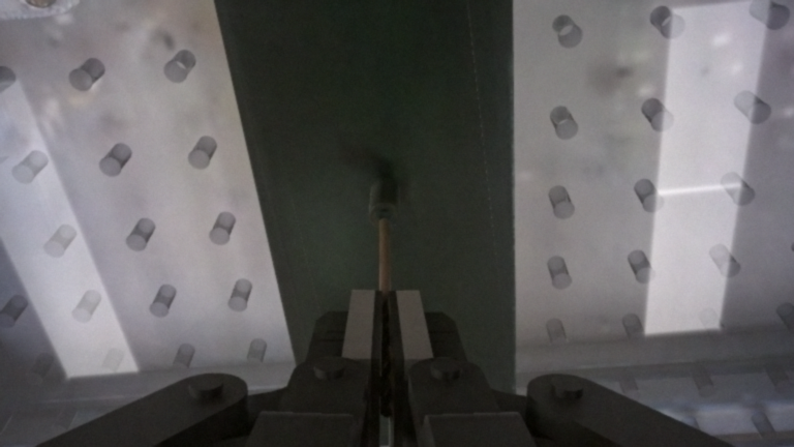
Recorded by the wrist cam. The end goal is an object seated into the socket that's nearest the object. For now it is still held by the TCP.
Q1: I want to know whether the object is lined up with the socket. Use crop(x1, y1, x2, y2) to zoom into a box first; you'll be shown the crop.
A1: crop(320, 190, 430, 300)
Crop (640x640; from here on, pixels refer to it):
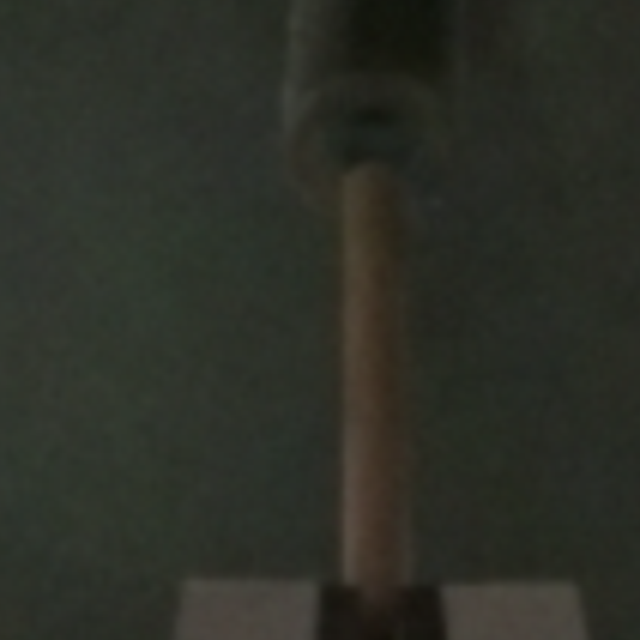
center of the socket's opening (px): (372, 154)
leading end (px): (373, 181)
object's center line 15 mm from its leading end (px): (375, 404)
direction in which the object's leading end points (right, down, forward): [-0.02, -0.60, 0.80]
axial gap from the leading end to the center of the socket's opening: 2.6 mm
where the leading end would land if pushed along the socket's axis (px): (375, 151)
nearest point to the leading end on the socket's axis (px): (371, 184)
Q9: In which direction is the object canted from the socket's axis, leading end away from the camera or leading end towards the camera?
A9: towards
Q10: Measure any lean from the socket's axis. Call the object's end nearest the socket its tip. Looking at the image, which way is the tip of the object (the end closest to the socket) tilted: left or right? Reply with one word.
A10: left
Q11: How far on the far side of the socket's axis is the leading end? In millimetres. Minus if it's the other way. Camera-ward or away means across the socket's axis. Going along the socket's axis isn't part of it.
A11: -0.2
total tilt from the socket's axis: 6 degrees
